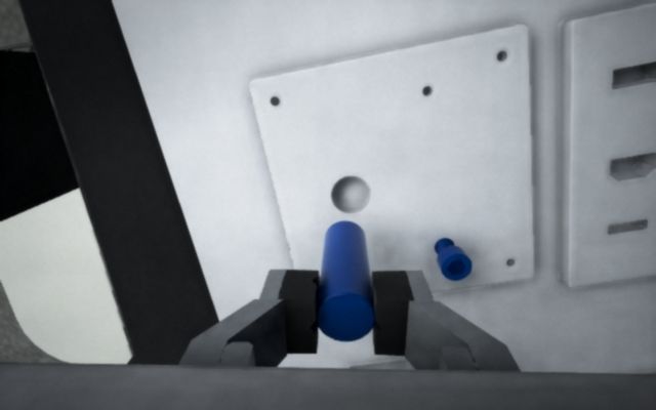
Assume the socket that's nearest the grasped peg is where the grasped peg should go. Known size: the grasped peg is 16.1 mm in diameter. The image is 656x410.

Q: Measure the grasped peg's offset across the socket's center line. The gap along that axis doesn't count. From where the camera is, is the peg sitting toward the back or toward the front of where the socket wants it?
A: back
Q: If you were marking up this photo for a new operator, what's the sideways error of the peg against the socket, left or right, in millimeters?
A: Left, 3.2 mm
